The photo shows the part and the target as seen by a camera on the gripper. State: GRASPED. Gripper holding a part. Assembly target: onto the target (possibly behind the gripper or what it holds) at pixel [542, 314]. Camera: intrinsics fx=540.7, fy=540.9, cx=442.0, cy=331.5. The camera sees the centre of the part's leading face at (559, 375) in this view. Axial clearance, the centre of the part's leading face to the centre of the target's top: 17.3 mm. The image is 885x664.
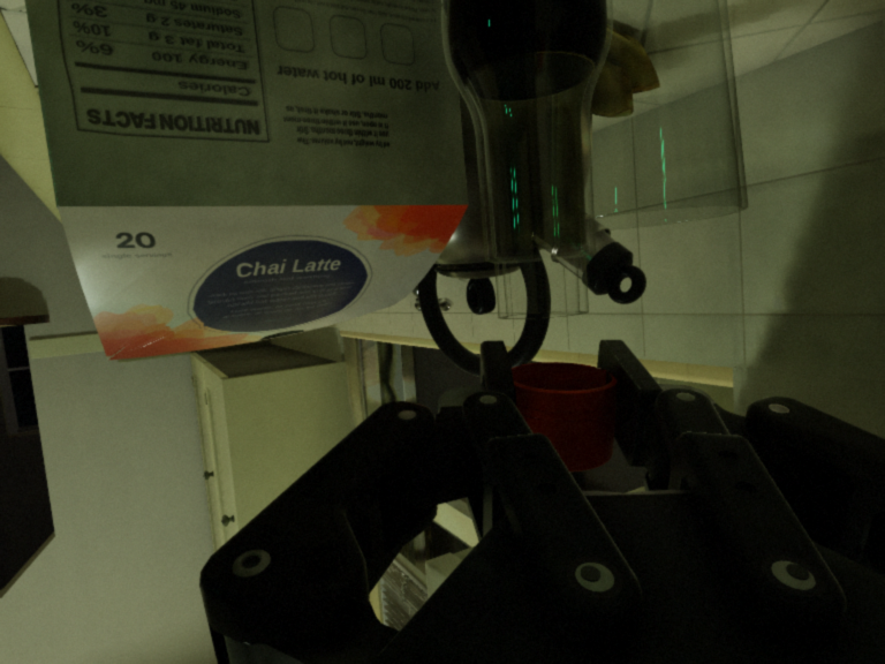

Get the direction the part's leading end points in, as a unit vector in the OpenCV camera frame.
[-0.02, -0.98, -0.19]
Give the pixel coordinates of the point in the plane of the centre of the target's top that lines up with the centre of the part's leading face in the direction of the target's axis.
(555, 315)
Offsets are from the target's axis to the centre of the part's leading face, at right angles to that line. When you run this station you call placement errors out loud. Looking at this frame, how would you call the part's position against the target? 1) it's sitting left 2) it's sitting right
2
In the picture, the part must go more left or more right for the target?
More left
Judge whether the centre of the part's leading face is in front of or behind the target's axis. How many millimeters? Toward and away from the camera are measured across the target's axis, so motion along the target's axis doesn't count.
Can't tell exactly from this view: somewhere between 21.0 mm in front and 0.0 mm. A closer look or another angle would help.
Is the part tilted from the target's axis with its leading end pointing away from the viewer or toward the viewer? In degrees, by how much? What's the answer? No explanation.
5.5 deg toward
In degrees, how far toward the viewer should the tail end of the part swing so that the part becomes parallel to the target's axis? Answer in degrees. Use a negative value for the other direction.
+5.5
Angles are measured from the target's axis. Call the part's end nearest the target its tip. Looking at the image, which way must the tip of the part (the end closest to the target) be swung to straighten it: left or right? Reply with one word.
left
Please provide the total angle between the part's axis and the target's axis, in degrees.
7.1
